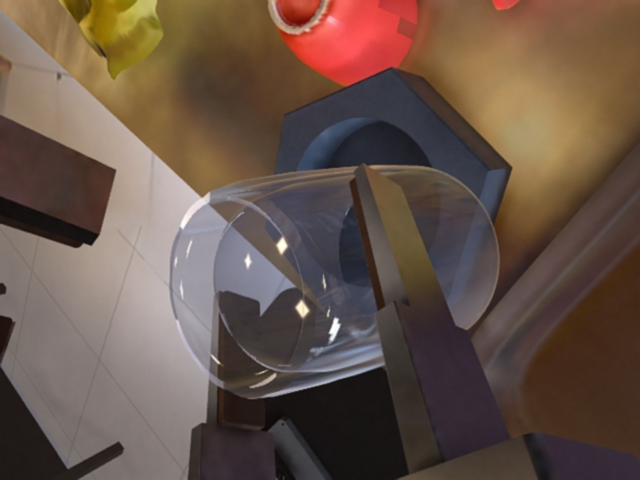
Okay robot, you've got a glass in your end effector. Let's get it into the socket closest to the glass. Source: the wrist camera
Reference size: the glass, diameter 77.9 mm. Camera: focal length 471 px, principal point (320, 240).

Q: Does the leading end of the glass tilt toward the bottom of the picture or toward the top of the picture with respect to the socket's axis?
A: down
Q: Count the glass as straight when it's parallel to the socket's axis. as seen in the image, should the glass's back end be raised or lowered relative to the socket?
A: it should be lowered.
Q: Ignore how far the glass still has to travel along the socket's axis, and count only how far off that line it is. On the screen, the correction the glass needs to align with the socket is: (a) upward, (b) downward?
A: (a) upward
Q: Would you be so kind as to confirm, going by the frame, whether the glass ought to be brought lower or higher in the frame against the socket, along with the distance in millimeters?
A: Higher, 29.0 mm
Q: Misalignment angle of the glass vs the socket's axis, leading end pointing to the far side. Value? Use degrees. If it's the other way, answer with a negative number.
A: -1
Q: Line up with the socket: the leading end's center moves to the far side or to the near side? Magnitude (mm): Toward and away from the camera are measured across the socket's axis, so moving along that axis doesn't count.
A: far side, 21.1 mm
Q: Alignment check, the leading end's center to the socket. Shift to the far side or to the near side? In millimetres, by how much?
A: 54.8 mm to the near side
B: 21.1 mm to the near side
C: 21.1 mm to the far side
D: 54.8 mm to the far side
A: C
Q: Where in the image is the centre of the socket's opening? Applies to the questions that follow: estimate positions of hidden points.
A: (358, 204)
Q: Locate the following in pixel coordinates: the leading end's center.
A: (409, 255)
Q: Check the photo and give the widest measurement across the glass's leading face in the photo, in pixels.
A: 178 px
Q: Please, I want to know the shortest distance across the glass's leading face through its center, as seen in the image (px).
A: 161 px
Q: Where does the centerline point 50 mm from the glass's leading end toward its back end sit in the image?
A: (345, 269)
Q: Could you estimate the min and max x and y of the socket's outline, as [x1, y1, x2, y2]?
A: [292, 118, 440, 286]
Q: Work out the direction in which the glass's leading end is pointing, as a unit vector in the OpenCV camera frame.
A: [0.60, -0.07, 0.80]
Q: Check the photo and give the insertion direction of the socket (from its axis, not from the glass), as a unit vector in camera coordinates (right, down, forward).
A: [0.57, -0.16, 0.81]
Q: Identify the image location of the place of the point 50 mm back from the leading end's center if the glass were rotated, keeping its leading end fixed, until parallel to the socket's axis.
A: (350, 281)
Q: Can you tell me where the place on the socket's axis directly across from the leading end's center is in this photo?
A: (351, 206)
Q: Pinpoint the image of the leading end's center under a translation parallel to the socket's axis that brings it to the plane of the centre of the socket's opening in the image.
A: (415, 253)
